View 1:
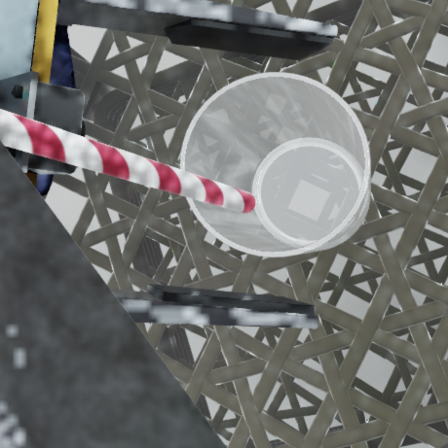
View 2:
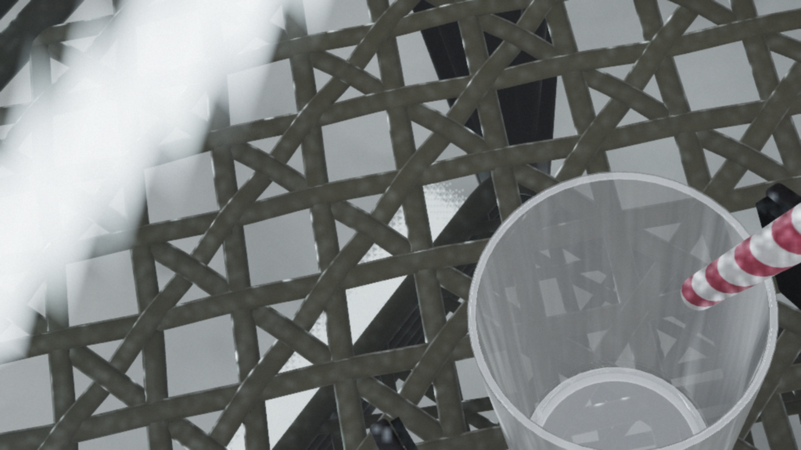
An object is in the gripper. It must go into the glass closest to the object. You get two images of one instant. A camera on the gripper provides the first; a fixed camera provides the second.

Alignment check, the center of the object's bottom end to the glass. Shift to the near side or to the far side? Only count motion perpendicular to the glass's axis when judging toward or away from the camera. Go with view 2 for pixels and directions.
near side
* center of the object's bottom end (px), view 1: (245, 202)
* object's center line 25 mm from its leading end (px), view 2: (725, 277)
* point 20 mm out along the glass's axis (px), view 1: (260, 154)
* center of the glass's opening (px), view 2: (620, 308)
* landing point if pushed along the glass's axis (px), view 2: (697, 298)
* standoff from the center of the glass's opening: 3.0 mm
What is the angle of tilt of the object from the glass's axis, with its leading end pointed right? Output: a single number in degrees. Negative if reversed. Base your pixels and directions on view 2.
-8
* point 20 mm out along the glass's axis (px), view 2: (620, 268)
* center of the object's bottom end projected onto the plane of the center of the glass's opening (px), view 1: (247, 203)
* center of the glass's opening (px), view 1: (270, 162)
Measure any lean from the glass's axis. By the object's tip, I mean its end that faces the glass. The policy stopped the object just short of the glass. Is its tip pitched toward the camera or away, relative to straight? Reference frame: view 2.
Its tip is pitched away from the camera.
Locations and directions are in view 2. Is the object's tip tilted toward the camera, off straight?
No.
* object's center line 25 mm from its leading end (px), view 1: (206, 190)
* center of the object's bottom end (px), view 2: (698, 292)
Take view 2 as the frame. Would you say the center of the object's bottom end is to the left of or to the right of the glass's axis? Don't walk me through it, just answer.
right
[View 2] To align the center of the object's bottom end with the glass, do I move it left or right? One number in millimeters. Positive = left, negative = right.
14.0
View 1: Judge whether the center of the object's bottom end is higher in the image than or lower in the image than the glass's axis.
lower
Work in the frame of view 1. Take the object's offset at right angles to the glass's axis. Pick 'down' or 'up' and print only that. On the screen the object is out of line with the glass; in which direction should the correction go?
up
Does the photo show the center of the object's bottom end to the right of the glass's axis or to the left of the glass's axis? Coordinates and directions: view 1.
left
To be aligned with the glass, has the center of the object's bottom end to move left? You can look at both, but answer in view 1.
no
